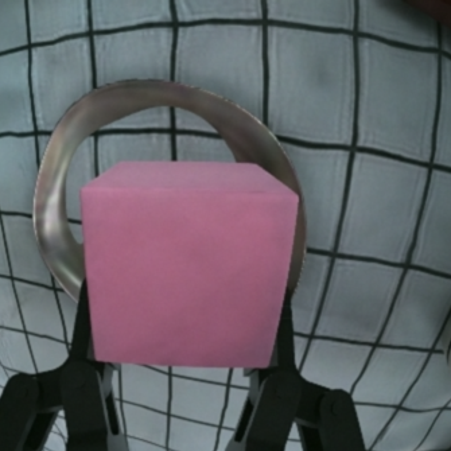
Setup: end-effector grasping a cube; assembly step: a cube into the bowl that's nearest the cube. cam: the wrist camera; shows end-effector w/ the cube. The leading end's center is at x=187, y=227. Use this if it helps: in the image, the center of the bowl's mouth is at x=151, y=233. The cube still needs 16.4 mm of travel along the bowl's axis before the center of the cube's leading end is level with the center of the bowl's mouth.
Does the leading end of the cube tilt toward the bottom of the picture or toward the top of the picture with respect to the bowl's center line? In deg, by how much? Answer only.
5° down
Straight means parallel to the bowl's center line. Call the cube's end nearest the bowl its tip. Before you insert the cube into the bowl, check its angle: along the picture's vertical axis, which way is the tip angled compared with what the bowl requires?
Down
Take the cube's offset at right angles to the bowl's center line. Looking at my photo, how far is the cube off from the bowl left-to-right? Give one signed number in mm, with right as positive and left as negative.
+20.2 mm
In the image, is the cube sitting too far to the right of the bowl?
Yes
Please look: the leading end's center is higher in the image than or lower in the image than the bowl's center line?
Higher
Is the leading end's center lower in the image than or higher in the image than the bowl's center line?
Higher
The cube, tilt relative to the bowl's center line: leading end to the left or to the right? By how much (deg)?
13° left
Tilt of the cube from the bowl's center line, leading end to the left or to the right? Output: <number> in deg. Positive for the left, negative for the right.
13
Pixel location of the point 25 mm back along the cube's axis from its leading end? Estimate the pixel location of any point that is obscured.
x=187, y=251
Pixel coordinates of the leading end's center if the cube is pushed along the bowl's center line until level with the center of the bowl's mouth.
x=196, y=213
